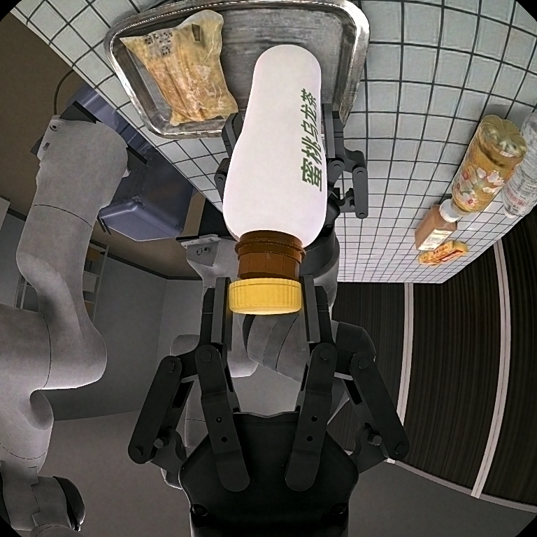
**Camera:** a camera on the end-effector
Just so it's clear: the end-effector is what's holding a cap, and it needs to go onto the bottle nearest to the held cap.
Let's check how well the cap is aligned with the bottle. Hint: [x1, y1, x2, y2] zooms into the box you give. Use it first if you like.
[210, 230, 340, 360]
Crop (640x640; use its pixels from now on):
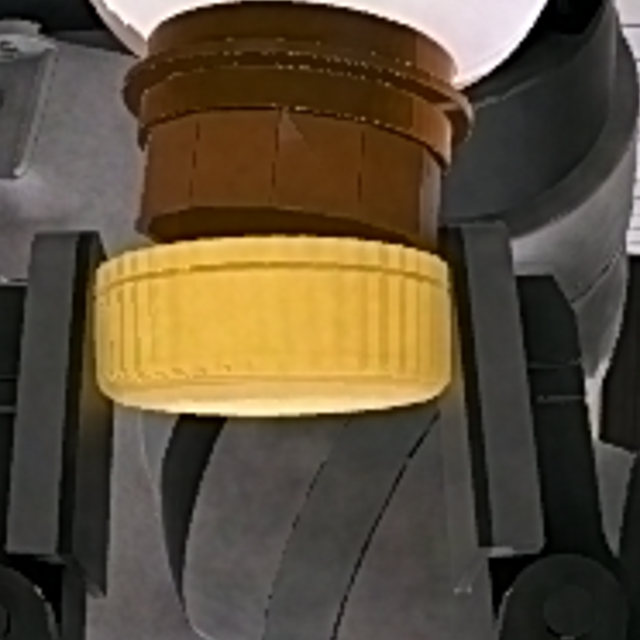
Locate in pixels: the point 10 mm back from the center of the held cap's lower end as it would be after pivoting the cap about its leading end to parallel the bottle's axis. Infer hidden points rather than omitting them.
(263, 364)
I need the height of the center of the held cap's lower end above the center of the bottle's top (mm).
4 mm
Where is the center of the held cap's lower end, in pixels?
(272, 276)
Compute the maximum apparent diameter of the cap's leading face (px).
355 px
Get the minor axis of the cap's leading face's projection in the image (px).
73 px
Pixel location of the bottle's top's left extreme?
(133, 227)
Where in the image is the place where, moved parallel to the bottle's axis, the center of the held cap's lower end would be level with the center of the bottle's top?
(276, 242)
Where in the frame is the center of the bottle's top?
(283, 243)
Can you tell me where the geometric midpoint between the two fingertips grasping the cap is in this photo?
(272, 305)
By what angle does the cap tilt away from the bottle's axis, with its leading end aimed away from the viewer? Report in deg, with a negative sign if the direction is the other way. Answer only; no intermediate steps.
1
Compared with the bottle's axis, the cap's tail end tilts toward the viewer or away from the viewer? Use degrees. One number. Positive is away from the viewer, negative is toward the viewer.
-1
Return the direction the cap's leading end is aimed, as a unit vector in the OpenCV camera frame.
[-0.02, -0.96, 0.27]
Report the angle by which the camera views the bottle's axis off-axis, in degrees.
78 deg
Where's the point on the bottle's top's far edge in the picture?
(280, 271)
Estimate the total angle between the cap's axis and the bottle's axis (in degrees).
6 deg
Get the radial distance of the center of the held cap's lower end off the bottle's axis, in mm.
1 mm
